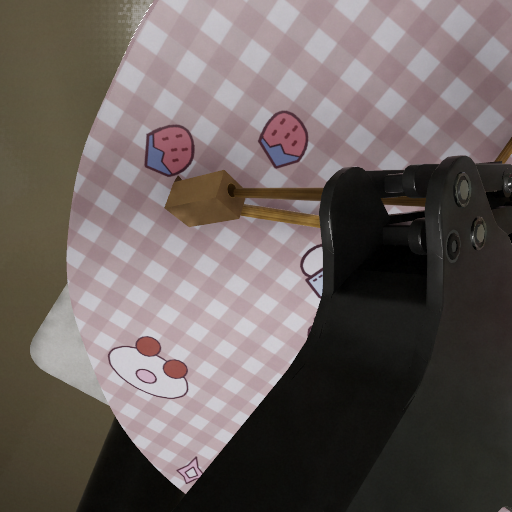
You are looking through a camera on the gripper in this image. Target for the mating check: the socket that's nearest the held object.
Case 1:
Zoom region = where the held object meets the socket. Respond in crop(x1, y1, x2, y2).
crop(190, 160, 290, 260)
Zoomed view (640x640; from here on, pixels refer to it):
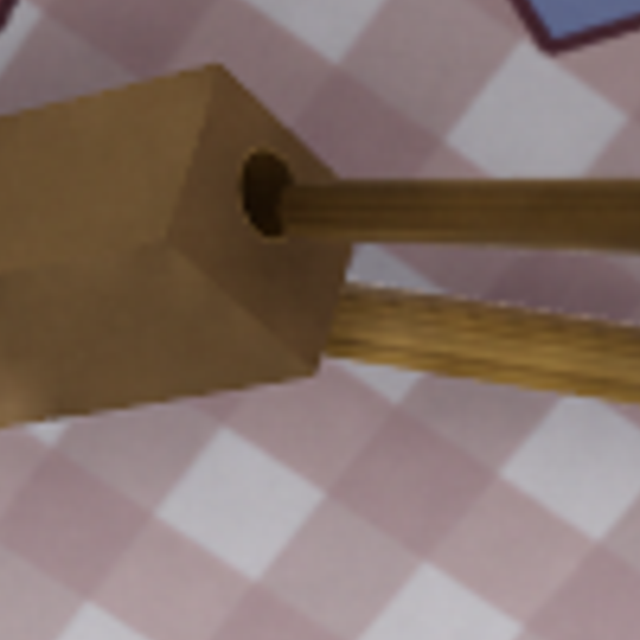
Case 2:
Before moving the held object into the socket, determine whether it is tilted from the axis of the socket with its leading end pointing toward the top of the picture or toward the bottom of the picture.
up
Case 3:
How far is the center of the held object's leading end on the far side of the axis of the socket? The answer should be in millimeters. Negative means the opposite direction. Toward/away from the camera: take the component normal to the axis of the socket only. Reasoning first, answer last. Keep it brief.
Leading end at (296, 208), socket at (268, 194)
Gap along the axis ≈ 2.0 mm
Pushed straight in, it lands at (278, 212)
Its miss has a component of 5.8 px further from the camera
Scale that way ≈ 7.43 px/mm
Offset = 5.8 / 7.43 = 0.8 mm
Answer: 0.8
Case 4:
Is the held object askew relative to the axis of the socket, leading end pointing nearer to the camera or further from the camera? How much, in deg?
further, 18°
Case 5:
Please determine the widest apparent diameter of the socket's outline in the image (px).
90 px
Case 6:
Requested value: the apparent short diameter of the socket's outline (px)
56 px
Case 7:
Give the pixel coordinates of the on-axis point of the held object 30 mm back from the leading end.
(514, 213)
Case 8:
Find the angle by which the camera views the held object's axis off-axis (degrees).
34°
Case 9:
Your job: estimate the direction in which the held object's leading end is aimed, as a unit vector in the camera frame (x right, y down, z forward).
[-0.59, -0.11, 0.80]
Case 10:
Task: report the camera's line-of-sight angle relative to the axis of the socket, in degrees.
51°
